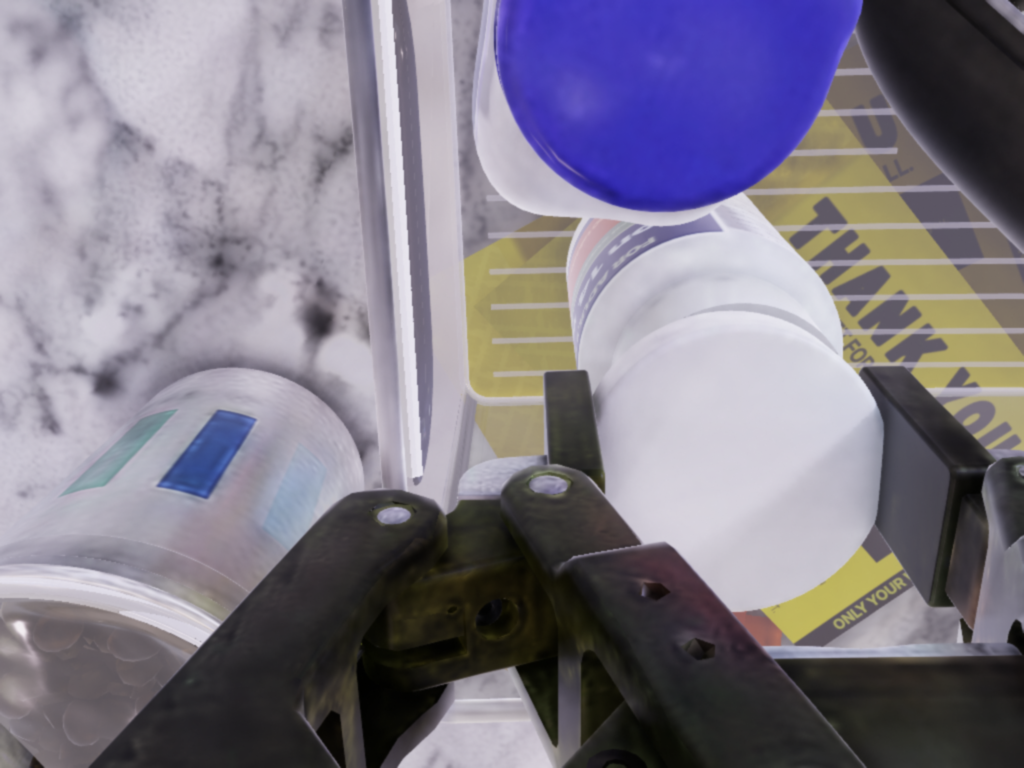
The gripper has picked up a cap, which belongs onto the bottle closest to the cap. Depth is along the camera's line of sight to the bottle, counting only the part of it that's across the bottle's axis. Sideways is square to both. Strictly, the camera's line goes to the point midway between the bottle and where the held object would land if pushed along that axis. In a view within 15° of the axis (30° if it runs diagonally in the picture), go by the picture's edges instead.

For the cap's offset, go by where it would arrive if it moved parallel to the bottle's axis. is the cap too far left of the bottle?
yes
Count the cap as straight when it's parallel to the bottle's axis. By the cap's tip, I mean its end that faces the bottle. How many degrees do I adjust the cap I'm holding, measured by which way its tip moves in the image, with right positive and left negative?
3°
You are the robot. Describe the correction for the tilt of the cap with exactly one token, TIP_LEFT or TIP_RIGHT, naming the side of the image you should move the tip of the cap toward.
TIP_RIGHT
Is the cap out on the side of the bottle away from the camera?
No
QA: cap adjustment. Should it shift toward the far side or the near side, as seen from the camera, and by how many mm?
Far side, 3 mm
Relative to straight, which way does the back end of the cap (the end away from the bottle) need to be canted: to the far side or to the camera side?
Far side
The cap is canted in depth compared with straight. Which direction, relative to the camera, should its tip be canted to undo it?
Toward the camera
